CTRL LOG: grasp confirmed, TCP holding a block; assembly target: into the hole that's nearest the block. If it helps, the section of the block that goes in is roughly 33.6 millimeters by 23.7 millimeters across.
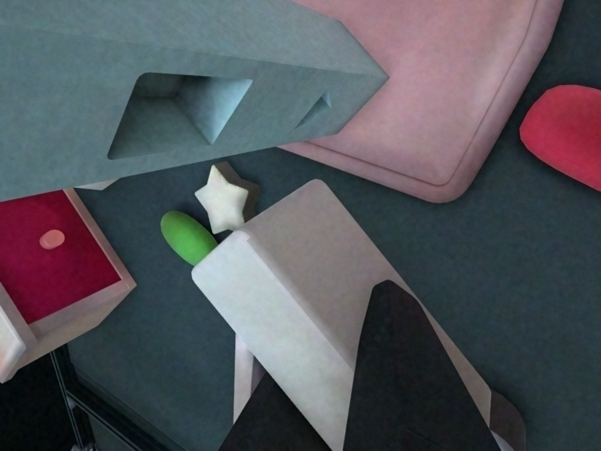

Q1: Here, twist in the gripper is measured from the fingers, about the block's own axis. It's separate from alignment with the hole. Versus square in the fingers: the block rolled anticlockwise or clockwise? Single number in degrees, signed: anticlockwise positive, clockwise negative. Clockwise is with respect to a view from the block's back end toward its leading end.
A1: -1

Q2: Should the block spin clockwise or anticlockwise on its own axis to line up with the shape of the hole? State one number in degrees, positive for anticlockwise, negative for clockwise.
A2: -3

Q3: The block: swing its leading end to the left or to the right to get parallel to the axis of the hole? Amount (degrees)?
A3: right, 1 deg

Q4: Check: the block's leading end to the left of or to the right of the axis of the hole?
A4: left

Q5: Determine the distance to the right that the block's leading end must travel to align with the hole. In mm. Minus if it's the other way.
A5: 2.0

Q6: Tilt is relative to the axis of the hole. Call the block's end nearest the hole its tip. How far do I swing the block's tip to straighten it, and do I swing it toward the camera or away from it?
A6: 7°, away from the camera

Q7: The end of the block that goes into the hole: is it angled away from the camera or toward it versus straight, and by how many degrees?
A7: Toward the camera, 7°

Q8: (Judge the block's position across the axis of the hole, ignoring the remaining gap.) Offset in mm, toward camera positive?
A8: -0.7 mm

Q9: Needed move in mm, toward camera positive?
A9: 0.7 mm

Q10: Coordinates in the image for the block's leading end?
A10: [255, 219]

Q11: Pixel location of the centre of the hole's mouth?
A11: [185, 117]

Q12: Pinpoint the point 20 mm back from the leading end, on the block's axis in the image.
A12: [308, 286]

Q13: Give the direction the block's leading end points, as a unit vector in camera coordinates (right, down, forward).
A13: [-0.62, -0.78, -0.02]

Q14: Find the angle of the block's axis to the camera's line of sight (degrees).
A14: 86 deg

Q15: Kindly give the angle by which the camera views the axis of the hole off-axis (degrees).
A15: 60 deg

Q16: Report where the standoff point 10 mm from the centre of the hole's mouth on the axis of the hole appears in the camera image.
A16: [209, 148]

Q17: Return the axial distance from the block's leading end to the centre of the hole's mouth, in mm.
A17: 30.3 mm

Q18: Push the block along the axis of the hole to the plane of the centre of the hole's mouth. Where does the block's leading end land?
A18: [179, 123]

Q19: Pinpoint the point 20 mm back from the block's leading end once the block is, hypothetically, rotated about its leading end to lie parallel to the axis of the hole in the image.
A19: [308, 287]
